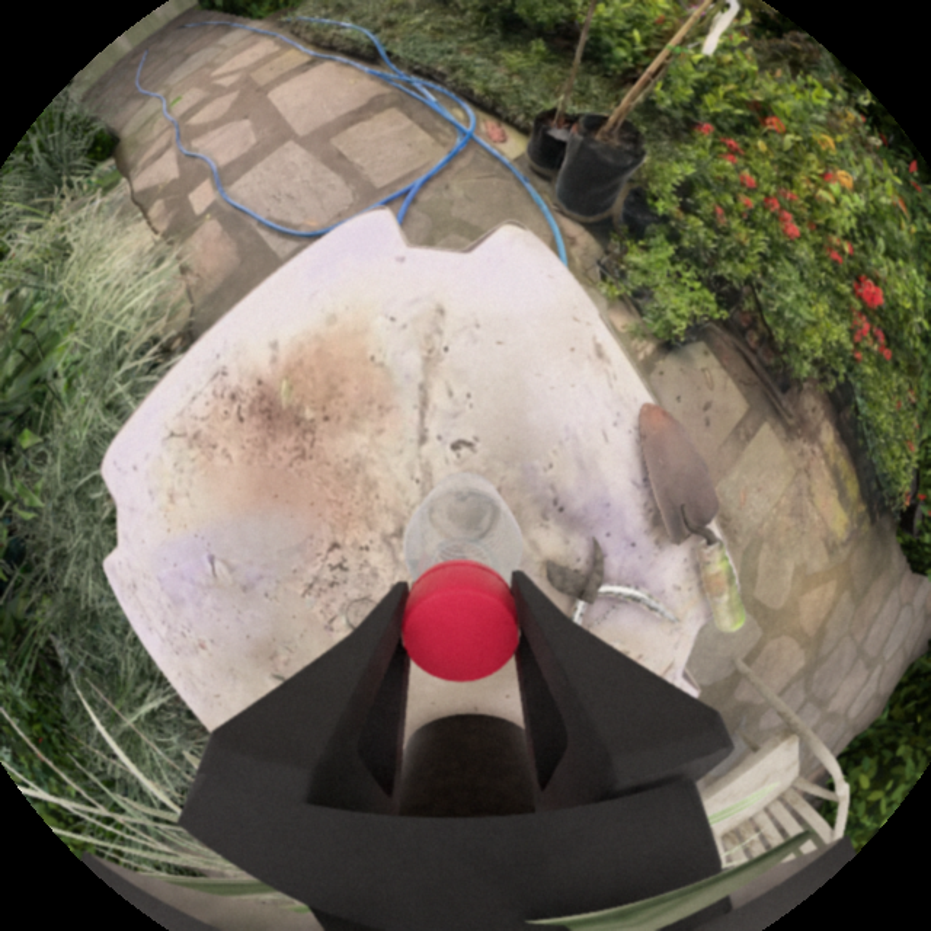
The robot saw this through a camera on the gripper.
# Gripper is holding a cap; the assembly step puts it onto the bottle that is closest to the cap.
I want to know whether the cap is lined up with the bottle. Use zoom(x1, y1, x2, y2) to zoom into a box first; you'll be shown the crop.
zoom(370, 490, 560, 680)
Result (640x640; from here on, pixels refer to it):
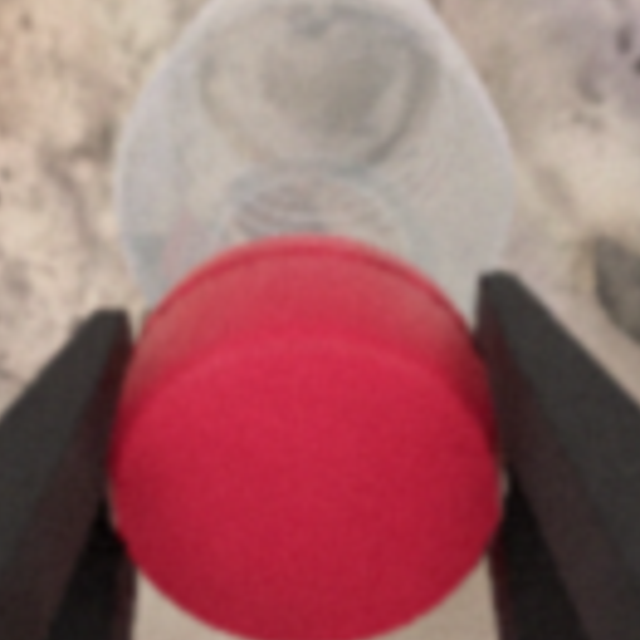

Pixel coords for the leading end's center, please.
(306, 396)

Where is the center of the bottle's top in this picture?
(308, 329)

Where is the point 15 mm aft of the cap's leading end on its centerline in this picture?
(305, 487)

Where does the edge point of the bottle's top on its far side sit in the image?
(304, 429)

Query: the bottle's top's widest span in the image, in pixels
222 px

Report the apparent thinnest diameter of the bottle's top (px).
203 px

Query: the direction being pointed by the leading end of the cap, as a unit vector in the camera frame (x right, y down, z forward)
[-0.01, -0.13, 0.99]

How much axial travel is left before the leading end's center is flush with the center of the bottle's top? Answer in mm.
30.2 mm

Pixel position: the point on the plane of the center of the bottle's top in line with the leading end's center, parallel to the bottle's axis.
(310, 285)

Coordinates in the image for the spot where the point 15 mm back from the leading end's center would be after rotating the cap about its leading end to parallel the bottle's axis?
(303, 473)

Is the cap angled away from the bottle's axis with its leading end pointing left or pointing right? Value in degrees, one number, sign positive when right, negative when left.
-1

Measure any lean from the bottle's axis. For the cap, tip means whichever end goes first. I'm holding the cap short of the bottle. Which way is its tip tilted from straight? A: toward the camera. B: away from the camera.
A

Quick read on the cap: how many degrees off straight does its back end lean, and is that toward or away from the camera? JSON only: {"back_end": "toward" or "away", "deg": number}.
{"back_end": "away", "deg": 5}

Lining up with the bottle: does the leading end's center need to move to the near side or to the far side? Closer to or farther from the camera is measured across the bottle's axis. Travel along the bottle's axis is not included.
far side
